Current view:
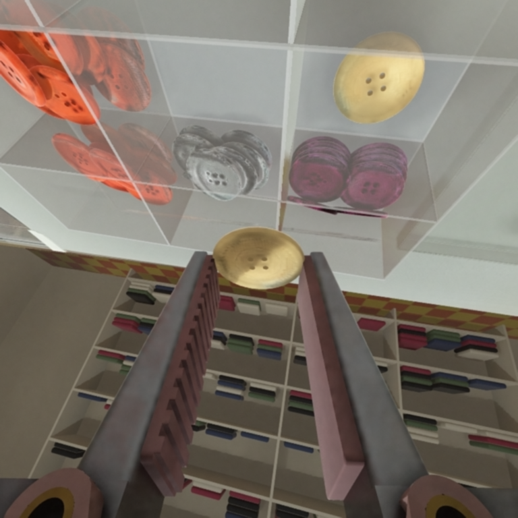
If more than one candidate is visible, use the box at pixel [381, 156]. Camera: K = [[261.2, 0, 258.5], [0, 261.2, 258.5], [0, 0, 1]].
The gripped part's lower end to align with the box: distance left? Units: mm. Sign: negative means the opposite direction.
-33.2

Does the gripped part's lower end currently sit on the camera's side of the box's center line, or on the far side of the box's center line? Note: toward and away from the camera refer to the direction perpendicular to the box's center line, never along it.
Far side

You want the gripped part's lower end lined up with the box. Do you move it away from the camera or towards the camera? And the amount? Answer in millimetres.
21.8 mm towards

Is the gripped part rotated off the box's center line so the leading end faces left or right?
Left

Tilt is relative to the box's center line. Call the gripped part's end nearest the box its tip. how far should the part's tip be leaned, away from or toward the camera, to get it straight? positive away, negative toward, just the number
-8.9°

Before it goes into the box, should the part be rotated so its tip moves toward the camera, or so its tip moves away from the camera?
It should be rotated so its tip moves toward the camera.

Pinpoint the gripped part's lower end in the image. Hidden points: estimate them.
[258, 257]

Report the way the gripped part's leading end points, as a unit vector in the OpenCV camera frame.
[0.07, -0.77, 0.63]

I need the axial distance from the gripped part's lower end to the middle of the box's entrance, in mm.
24.8

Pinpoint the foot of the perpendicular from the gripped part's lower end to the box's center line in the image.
[385, 225]

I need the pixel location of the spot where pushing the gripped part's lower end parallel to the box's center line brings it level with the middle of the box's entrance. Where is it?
[271, 201]

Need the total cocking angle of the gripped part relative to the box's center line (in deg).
12.0
